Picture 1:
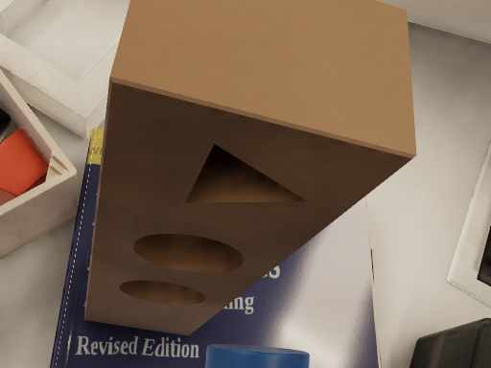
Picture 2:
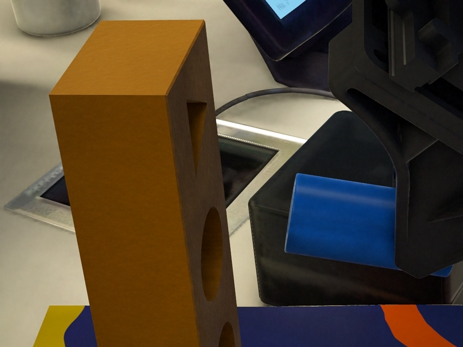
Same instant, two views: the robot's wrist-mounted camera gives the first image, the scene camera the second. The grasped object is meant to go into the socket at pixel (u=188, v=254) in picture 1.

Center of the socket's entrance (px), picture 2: [212, 254]
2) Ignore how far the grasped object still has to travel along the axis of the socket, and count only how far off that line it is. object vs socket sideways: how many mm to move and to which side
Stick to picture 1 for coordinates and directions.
24 mm, left
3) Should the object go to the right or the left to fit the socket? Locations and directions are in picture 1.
It should go to the left.
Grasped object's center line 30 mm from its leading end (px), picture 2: [371, 225]
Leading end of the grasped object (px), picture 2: [290, 212]
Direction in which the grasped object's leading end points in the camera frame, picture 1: [0.07, -0.97, 0.25]
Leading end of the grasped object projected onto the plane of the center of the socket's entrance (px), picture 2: [224, 210]
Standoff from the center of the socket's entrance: 25 mm
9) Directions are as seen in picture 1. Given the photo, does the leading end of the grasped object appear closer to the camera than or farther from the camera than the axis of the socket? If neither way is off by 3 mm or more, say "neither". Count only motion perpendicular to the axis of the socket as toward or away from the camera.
neither
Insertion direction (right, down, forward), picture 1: [0.09, -0.89, 0.45]
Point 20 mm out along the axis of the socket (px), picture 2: [267, 256]
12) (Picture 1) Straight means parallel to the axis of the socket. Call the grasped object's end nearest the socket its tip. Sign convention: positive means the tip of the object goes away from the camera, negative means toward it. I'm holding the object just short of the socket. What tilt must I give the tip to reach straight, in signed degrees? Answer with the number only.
13
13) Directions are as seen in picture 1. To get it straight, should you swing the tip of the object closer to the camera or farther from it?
farther
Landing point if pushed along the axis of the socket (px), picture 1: [264, 265]
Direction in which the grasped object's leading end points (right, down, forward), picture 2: [-0.99, -0.15, 0.03]
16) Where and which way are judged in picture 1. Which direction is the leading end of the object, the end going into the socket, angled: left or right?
left
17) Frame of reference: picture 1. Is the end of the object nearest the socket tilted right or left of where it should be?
left
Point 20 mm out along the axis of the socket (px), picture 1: [178, 320]
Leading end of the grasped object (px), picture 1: [258, 348]
